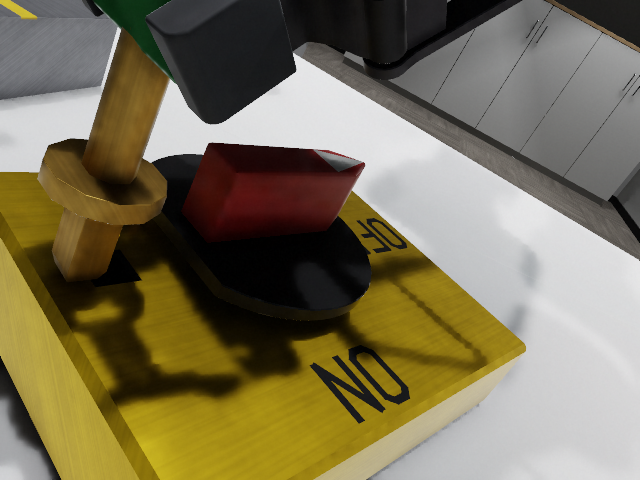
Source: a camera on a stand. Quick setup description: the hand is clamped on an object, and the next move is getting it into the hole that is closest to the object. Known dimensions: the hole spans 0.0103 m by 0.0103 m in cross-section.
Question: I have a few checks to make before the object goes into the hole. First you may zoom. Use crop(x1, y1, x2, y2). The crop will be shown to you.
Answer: crop(0, 150, 200, 350)
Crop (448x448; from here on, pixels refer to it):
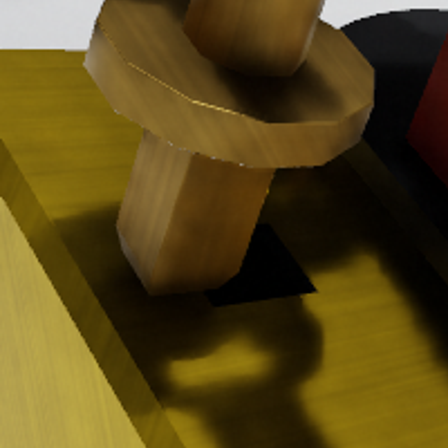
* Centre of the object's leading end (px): [170, 270]
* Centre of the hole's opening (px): [242, 263]
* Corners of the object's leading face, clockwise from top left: [114, 248], [192, 242], [225, 292], [146, 301]
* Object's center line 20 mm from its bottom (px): [224, 107]
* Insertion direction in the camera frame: [-0.43, 0.78, 0.45]
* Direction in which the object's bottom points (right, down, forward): [-0.44, 0.78, 0.44]
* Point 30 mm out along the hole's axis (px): [324, 23]
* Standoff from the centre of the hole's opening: 1.0 mm
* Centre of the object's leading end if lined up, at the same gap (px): [244, 255]
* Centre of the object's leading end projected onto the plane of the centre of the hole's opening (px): [168, 278]
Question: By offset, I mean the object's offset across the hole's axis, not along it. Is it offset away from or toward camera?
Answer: Toward
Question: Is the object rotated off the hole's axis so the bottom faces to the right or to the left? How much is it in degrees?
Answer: 1° left
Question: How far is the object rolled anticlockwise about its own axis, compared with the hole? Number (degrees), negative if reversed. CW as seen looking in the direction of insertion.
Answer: -1
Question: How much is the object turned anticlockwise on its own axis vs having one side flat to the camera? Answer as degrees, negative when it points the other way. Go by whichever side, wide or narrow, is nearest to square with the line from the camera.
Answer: +33
